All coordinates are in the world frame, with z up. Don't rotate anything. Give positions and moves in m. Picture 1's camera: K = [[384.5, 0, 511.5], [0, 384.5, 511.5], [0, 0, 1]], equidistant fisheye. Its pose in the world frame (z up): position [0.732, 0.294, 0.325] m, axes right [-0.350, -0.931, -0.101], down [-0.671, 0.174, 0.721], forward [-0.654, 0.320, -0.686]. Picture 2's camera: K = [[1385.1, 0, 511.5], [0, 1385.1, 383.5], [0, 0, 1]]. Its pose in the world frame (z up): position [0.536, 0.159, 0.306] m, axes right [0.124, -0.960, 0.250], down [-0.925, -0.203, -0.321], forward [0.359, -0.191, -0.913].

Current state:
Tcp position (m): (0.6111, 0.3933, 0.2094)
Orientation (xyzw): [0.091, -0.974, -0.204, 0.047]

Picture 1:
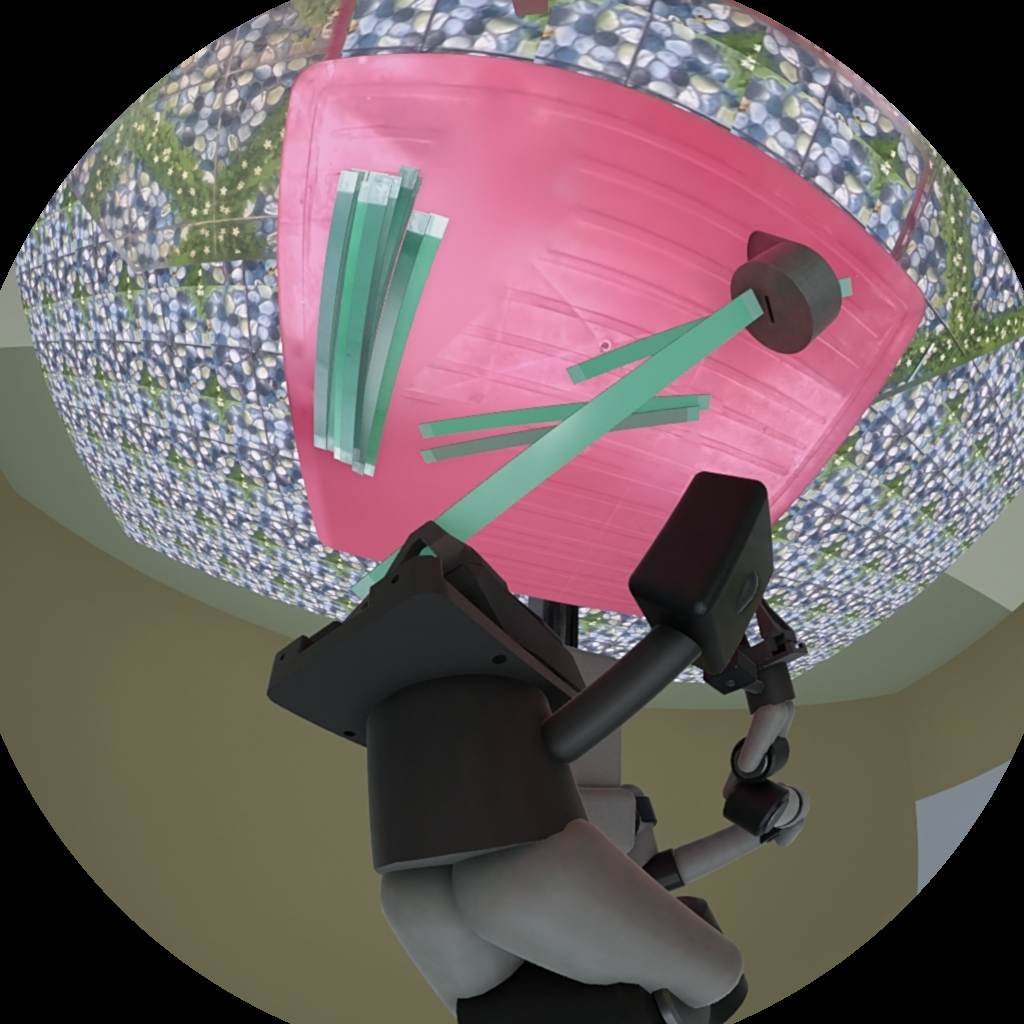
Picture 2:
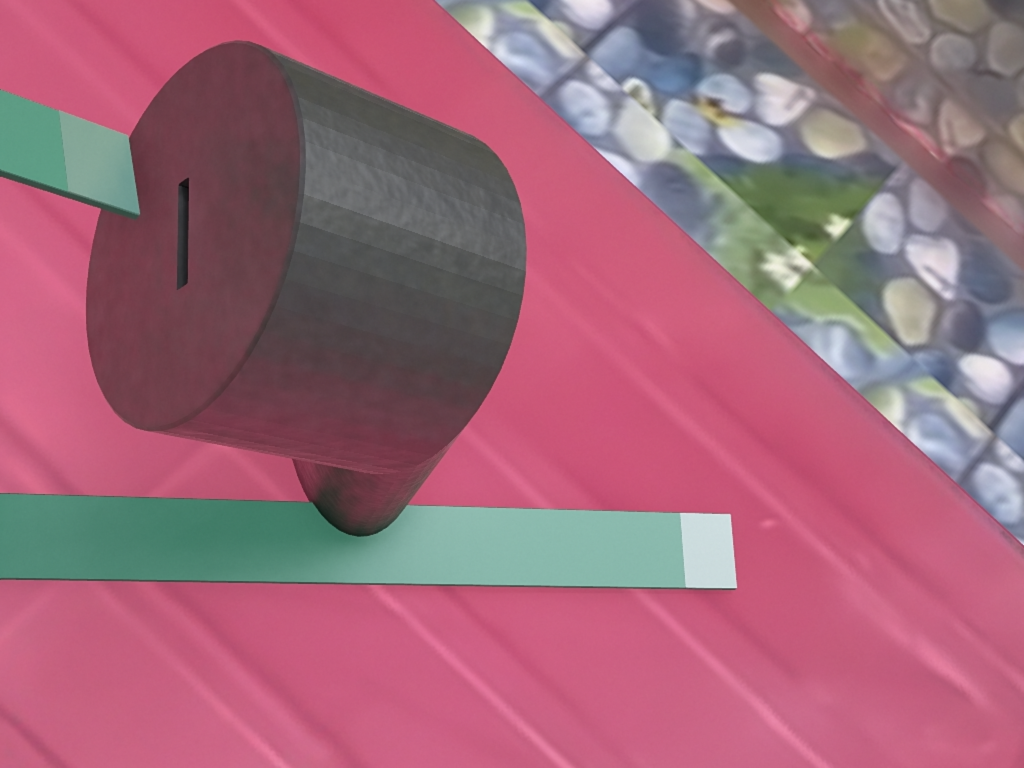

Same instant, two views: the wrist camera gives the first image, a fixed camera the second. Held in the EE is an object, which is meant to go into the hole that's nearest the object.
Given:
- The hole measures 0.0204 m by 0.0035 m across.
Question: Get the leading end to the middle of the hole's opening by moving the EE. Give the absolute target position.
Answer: (0.6035, 0.3830, 0.2079)

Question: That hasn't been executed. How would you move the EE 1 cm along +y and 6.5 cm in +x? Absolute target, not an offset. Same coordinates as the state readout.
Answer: (0.6761, 0.4033, 0.2094)

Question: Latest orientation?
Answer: [0.091, -0.974, -0.204, 0.047]
